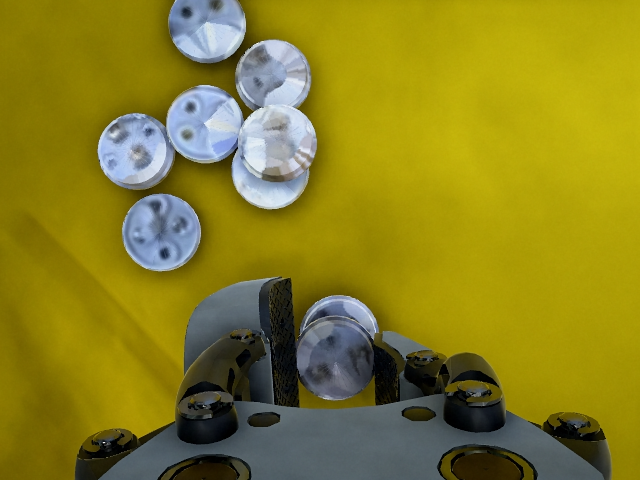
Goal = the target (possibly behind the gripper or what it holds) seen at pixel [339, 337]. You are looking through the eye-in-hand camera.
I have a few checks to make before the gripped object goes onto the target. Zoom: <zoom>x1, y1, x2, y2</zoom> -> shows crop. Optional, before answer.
<zoom>220, 240, 410, 430</zoom>
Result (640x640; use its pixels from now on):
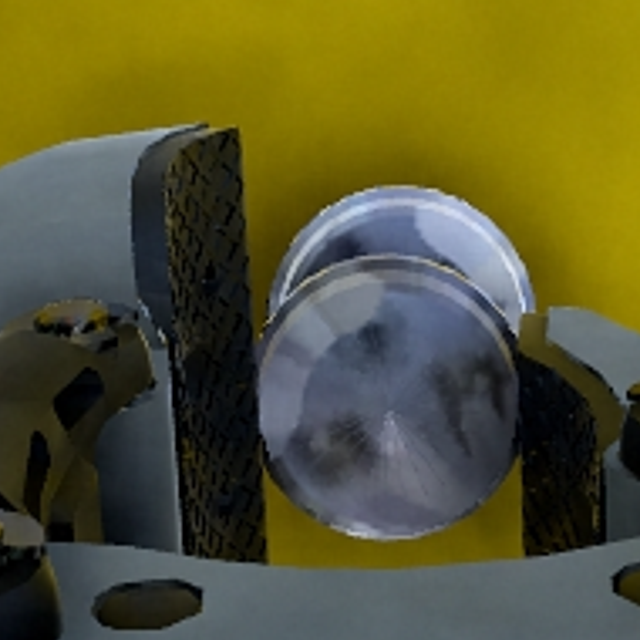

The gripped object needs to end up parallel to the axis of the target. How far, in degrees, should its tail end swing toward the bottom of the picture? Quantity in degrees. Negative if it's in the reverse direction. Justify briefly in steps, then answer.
Leading end at (387, 391)
10 mm back along its center line: (389, 419)
If it were straight, that would be at (388, 412)
The difference has a component of 7.1 px toward the bottom of the picture
At about 11.46 px/mm, that's 7.1 / 11.46 = 0.6 mm
Its tail end leans asin(0.6 / 10) = 3° that way, so its leading end points toward the top of the picture
Answer: -3

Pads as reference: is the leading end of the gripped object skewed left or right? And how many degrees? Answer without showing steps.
0°

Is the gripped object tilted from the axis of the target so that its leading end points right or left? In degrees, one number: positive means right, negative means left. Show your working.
Leading end at (387, 391)
10 mm back along its center line: (389, 419)
If it were straight, that would be at (388, 412)
The difference has a component of 0.0 px right
At about 11.41 px/mm, that's 0.0 / 11.41 = 0.0 mm
Its tail end leans asin(0.0 / 10) = 0° that way
Answer: 0

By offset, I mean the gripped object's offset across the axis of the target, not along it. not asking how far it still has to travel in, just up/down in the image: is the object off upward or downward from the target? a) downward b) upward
a

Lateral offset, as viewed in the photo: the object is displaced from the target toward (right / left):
Left

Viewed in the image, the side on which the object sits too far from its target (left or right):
Left
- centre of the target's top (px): (402, 327)
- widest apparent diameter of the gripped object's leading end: 279 px
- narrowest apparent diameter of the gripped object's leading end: 274 px
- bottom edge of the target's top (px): (402, 451)
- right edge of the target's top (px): (526, 327)
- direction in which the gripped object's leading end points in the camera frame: [0.01, -0.04, 1.00]
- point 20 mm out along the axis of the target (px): (407, 361)
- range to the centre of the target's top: 18.8 cm
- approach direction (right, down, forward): [0.01, 0.02, 1.00]

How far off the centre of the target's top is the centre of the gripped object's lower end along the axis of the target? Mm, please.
Can't tell exactly when looking along the axis: about 0 to 8 mm. A look from the side would help.
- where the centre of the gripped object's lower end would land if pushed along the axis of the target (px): (387, 384)
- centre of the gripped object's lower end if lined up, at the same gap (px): (403, 333)
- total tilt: 4°
